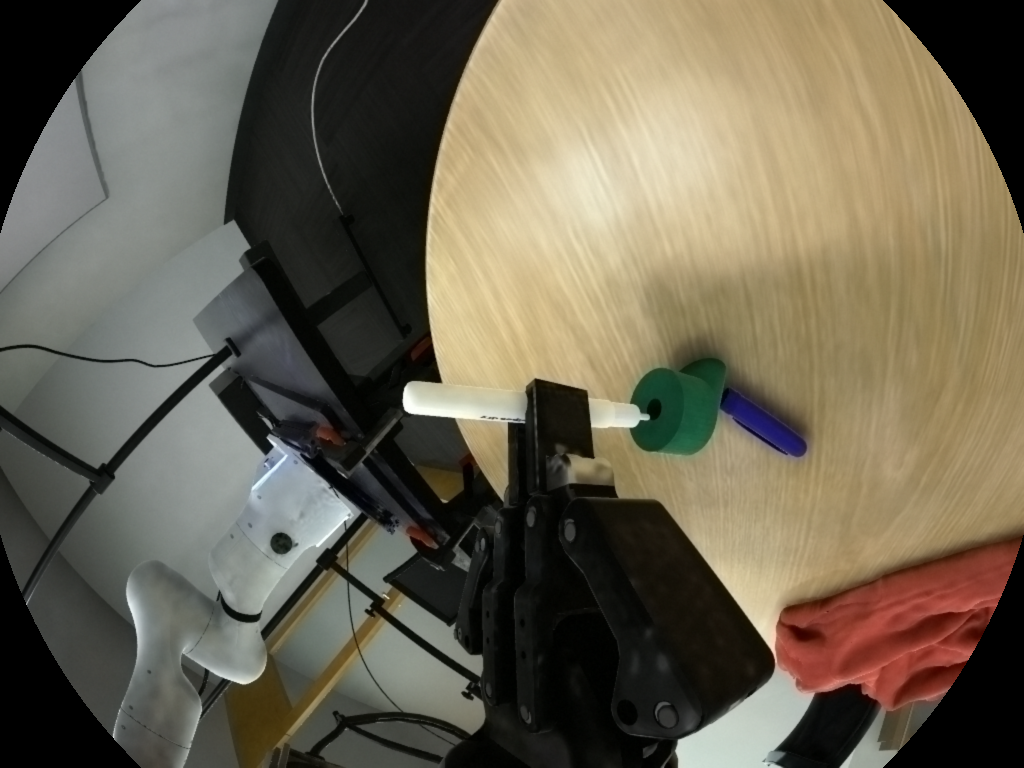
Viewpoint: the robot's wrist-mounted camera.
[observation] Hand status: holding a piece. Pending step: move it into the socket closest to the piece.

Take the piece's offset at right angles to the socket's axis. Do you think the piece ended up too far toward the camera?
Yes

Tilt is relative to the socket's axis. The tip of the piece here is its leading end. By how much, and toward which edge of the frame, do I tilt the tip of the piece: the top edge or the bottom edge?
4° toward the bottom edge

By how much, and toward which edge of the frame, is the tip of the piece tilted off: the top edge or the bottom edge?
4° toward the top edge

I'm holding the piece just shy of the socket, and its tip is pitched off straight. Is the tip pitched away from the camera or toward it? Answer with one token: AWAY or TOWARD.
AWAY

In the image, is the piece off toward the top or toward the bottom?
Bottom
